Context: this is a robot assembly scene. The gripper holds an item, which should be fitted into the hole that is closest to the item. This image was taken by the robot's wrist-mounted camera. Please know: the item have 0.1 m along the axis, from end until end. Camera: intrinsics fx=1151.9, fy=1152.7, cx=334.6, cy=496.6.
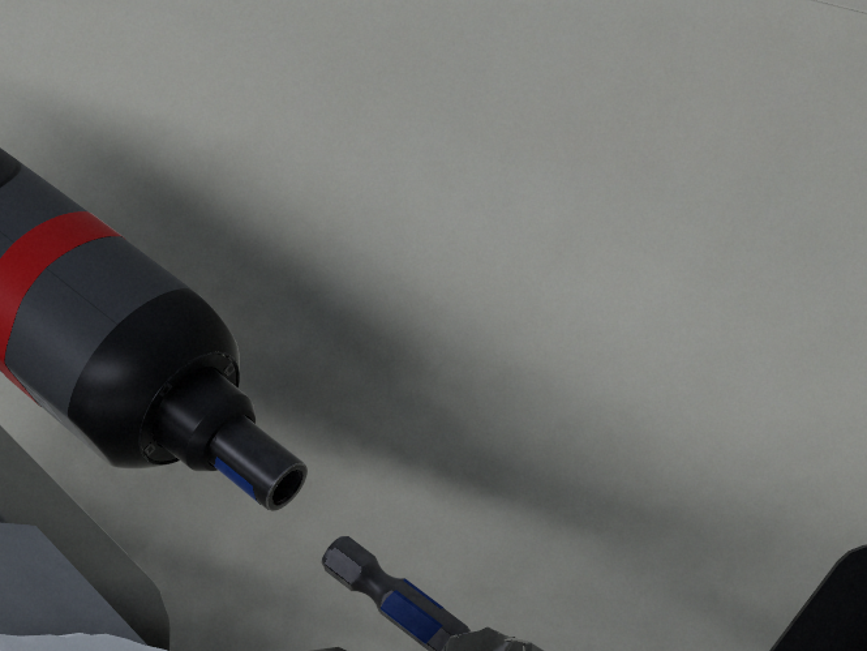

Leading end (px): [331, 549]
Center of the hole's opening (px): [287, 487]
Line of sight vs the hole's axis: 65.3°
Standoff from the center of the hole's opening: 14.7 mm
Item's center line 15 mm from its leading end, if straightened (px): [399, 605]
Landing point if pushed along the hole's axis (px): [268, 498]
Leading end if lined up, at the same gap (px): [349, 537]
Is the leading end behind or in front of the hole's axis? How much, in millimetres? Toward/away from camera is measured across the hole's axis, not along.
3.1 mm in front
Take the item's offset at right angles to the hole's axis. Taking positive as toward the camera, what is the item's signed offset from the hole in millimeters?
+3.1 mm
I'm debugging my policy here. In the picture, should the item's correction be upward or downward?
Upward
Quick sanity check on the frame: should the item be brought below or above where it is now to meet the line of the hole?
Above
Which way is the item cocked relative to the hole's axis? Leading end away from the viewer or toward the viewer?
Toward
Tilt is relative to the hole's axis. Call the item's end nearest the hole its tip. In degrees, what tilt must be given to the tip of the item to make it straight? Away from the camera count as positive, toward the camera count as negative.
+6.2°
